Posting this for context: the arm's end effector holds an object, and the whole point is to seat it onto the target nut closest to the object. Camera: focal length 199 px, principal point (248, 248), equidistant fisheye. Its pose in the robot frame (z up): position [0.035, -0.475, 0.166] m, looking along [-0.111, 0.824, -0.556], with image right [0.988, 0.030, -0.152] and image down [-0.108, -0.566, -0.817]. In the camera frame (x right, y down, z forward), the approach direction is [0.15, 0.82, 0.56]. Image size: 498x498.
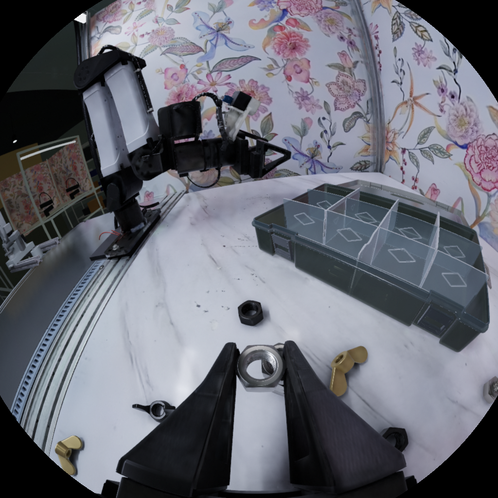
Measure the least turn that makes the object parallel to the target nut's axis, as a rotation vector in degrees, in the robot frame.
[-2, -7, 0]
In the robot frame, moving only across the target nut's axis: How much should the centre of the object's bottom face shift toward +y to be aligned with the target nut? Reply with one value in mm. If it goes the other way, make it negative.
11.6
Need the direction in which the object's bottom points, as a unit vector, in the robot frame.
[-0.12, 0.03, -0.99]
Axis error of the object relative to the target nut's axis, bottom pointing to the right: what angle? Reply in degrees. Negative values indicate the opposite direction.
-7
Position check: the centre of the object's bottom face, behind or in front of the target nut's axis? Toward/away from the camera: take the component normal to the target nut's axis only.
in front
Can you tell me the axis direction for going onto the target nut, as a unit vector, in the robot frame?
[0.00, 0.00, -1.00]
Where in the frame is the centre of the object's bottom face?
(260, 372)
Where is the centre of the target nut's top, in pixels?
(280, 359)
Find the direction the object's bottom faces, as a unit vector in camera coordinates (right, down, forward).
[0.03, 0.81, 0.59]
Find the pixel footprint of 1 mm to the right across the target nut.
1.7
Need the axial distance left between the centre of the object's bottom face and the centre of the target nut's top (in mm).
10.9
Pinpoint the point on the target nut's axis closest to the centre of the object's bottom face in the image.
(279, 352)
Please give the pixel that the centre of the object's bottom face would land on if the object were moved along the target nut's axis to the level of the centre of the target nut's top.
(262, 378)
